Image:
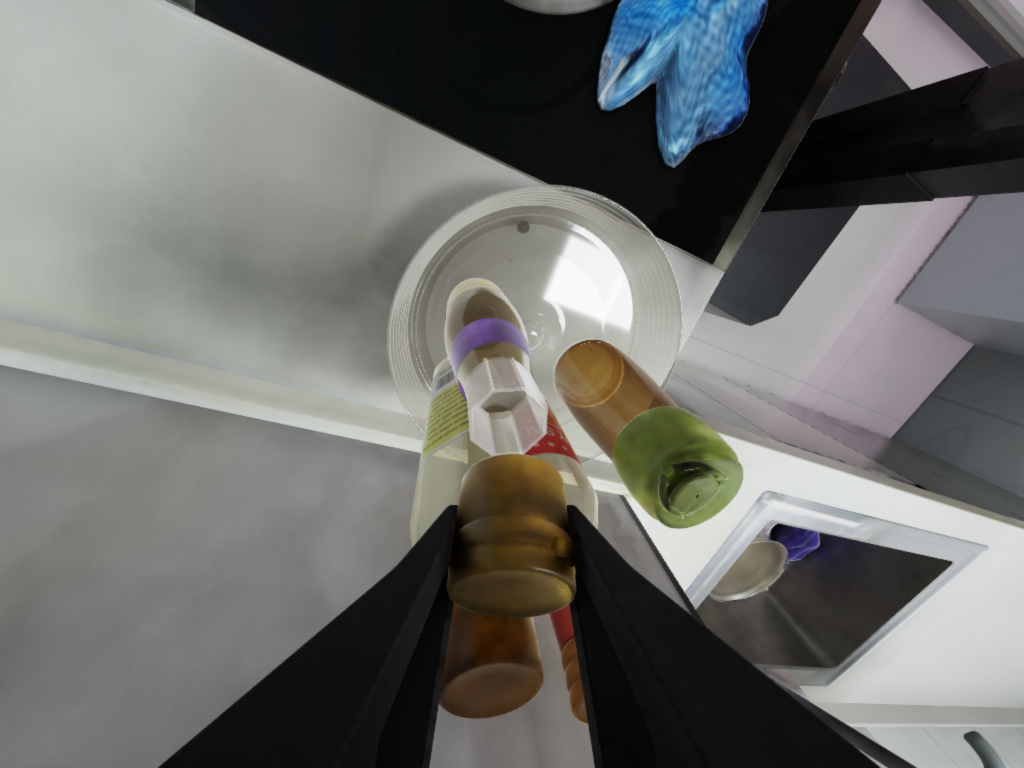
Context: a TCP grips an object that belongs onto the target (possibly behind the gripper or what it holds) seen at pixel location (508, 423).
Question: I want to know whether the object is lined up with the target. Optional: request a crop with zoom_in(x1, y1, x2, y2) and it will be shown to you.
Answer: zoom_in(330, 310, 660, 640)
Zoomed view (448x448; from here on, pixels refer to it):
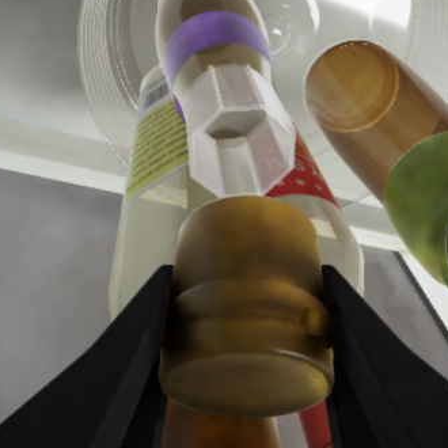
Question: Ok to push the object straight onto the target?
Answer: Not yet. Tilt the object's rear end 12 degrees to the right and 12 degrees nearer to the camera, pivoting on its leading end. Move the object 4 mm to the right and 18 mm nearer to the camera. Then slide it straight on.
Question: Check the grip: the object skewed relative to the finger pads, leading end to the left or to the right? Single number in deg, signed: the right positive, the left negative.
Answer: 1
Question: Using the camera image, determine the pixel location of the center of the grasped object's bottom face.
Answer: (248, 239)
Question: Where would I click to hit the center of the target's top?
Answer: (242, 154)
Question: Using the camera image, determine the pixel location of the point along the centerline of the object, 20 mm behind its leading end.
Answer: (247, 320)
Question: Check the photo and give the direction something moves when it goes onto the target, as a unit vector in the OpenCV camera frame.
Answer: [-0.15, -0.40, 0.90]
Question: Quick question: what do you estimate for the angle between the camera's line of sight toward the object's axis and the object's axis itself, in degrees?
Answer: 55
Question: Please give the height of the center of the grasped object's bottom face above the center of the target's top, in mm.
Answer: 10
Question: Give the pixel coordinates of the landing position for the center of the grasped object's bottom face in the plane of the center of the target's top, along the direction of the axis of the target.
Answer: (242, 213)
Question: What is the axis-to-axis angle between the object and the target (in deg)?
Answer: 17
